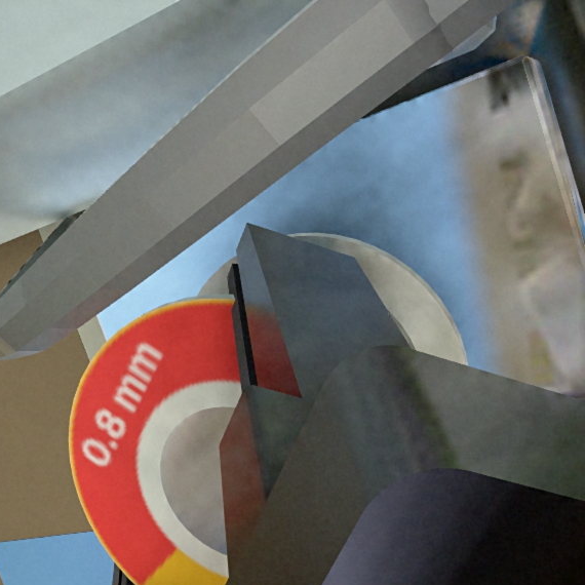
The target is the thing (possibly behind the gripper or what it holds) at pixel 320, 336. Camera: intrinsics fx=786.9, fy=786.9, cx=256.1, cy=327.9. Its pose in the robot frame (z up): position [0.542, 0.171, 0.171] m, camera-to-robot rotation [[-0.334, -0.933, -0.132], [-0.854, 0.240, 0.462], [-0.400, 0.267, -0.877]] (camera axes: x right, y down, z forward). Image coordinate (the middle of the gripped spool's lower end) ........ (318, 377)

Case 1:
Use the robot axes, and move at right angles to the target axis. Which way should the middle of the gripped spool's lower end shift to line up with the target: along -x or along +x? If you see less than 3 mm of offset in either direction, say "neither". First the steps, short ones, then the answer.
Move right ≈ -8.1 mm, along [-0.36, -0.93, 0.00]
Move down in the image ≈ 0.9 mm, along [-0.93, 0.36, 0.00]
x: -8.1 × -0.36 + 0.9 × -0.93 = 2.1 mm
=> neither

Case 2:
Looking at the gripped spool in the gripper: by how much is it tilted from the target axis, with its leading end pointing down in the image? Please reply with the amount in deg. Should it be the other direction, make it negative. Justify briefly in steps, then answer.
Leading end at (318, 377)
10 mm back along its center line: (301, 400)
If it were straight, that would be at (298, 397)
The difference has a component of 2.4 px down in the image
At about 5.85 px/mm, that's 2.4 / 5.85 = 0.4 mm
Its tail end leans asin(0.4 / 10) = 2° that way, so its leading end points up in the image
=> -2

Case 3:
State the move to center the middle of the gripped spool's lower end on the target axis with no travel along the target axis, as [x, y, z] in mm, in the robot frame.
[2.1, 7.9, 0.0]

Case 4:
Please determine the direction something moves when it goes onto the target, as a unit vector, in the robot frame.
[0.00, 0.00, -1.00]

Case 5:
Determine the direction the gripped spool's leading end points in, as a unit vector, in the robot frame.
[0.06, 0.04, -1.00]

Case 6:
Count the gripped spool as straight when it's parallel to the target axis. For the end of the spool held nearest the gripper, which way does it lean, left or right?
right

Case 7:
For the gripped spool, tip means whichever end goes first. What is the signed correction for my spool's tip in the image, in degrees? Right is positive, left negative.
3°

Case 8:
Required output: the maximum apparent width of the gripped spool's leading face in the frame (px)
295

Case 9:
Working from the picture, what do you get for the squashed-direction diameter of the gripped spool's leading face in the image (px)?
261

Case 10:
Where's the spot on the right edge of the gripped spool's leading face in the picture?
(469, 395)

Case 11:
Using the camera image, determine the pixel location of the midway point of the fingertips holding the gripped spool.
(223, 425)

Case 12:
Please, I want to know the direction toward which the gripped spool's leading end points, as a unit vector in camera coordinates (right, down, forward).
[0.34, -0.31, 0.89]

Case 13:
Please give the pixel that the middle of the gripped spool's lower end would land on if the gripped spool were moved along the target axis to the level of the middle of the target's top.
(359, 337)
